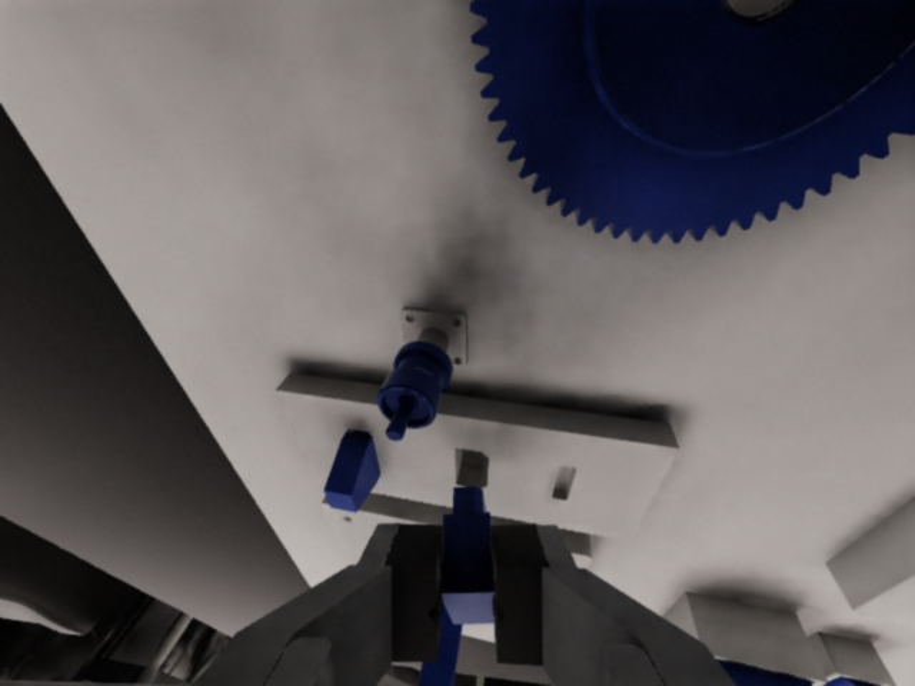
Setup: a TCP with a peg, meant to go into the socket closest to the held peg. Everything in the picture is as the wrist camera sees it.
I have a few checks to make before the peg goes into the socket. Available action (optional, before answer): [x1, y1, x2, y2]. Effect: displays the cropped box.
[350, 446, 590, 686]
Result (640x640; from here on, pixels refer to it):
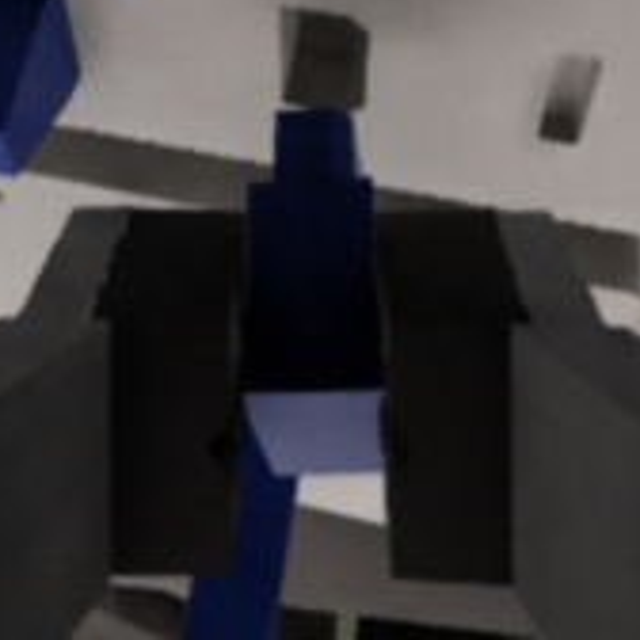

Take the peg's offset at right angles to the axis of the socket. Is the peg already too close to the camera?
Yes
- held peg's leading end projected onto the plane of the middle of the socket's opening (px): (341, 46)

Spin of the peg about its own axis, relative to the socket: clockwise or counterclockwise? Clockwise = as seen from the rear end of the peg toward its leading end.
counterclockwise

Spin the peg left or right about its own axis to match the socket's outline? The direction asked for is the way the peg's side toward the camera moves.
right
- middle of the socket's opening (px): (323, 64)
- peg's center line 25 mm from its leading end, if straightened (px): (273, 422)
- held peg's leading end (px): (322, 149)

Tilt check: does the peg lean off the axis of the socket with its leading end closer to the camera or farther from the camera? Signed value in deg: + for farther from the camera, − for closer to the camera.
0

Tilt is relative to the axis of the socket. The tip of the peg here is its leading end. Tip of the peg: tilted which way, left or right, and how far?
10° to the left

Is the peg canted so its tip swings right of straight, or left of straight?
Left

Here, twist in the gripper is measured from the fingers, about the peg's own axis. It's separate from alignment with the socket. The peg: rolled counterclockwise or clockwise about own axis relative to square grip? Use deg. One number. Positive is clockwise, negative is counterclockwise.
-7
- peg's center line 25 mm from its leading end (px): (324, 431)
